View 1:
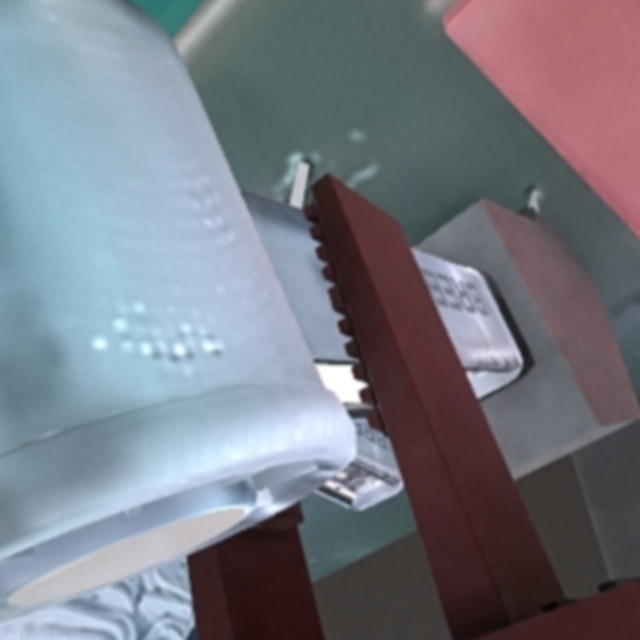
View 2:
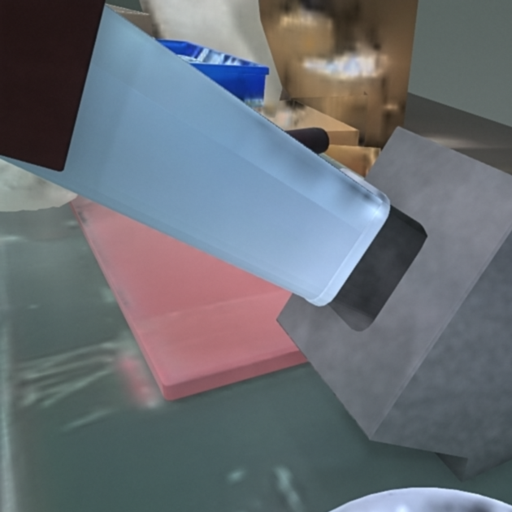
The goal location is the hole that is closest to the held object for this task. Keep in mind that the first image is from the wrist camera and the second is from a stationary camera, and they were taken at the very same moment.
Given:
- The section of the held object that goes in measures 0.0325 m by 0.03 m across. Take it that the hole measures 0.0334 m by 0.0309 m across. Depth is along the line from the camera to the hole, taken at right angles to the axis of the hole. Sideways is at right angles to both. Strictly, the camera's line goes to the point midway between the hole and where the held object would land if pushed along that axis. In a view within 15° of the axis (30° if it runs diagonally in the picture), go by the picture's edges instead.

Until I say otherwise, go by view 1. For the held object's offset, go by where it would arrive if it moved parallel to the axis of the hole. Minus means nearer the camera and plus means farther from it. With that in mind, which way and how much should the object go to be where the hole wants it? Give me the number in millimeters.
+2.3 mm
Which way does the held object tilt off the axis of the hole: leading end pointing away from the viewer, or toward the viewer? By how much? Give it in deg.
away, 4°
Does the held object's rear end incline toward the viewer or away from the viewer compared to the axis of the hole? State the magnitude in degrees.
toward, 4°
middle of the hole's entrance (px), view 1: [465, 341]
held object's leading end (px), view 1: [454, 342]
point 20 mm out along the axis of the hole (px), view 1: [431, 340]
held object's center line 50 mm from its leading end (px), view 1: [359, 330]
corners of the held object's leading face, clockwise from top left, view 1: [385, 316], [476, 260], [530, 372], [433, 422]
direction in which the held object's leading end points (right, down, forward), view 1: [0.48, 0.01, 0.88]
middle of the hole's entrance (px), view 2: [366, 261]
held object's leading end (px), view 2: [336, 237]
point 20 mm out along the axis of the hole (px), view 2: [311, 231]
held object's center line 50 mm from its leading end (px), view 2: [145, 125]
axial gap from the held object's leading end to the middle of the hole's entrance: 11.4 mm
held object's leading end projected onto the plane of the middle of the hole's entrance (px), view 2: [366, 254]
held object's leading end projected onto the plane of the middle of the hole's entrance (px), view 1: [473, 343]
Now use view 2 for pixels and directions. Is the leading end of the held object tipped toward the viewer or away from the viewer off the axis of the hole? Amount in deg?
toward, 4°
